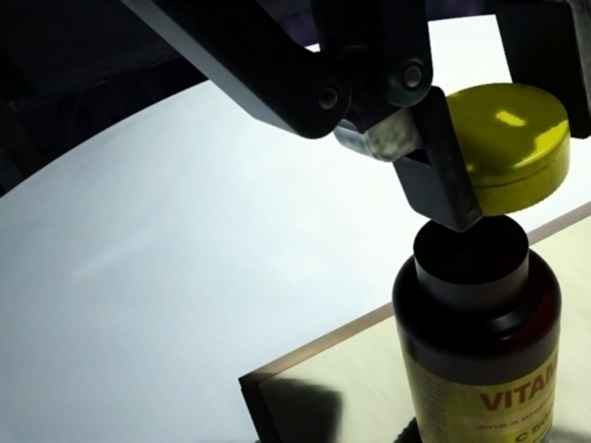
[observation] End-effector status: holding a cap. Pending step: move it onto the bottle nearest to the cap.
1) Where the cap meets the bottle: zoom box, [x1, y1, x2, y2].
[341, 80, 591, 330]
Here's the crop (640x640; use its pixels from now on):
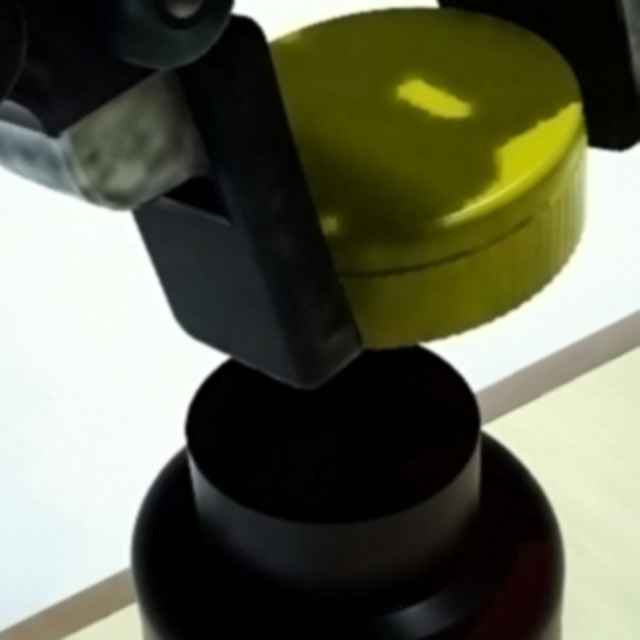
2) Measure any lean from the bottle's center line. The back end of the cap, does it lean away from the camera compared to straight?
No
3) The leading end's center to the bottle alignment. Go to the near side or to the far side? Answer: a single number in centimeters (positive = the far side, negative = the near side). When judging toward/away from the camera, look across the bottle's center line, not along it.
-1.09
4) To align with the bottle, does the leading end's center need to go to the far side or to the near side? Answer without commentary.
near side
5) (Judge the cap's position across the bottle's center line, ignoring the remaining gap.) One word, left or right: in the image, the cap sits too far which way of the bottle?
right
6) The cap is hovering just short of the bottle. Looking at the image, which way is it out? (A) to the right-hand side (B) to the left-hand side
A
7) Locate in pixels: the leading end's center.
[381, 218]
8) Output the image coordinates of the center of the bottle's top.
[327, 419]
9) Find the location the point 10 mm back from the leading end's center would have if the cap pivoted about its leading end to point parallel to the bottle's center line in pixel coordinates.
[379, 141]
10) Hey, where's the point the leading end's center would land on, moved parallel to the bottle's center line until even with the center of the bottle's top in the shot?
[386, 352]
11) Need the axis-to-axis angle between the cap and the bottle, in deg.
6 deg
